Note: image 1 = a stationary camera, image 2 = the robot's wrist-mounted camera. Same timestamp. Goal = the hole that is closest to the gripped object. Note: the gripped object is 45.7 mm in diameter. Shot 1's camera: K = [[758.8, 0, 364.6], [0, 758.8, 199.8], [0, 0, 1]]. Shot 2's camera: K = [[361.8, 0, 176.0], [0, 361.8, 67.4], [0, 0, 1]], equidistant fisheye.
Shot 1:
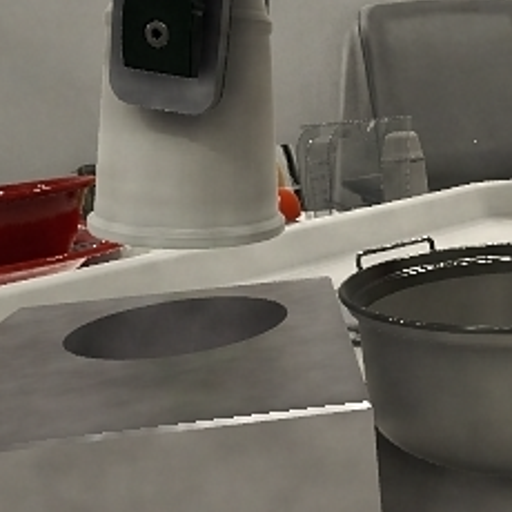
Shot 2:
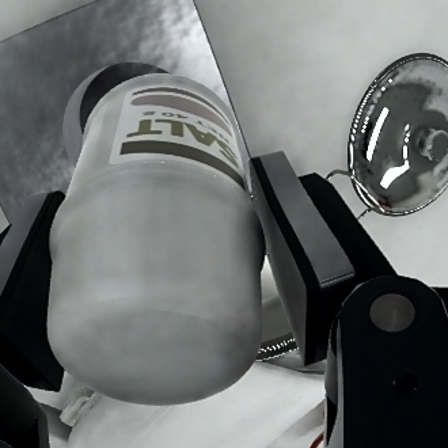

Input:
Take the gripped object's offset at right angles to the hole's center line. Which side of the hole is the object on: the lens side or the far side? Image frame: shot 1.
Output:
the far side
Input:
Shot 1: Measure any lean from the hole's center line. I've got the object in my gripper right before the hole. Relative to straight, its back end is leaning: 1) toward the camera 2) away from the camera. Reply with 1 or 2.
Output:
1
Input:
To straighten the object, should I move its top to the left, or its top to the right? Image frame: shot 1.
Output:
Top to the left
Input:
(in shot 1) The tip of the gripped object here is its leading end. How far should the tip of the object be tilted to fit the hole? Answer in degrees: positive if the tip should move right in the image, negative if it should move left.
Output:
+6.3°
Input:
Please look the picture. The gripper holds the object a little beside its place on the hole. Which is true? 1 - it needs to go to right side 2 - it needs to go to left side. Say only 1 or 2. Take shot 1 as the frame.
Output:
2
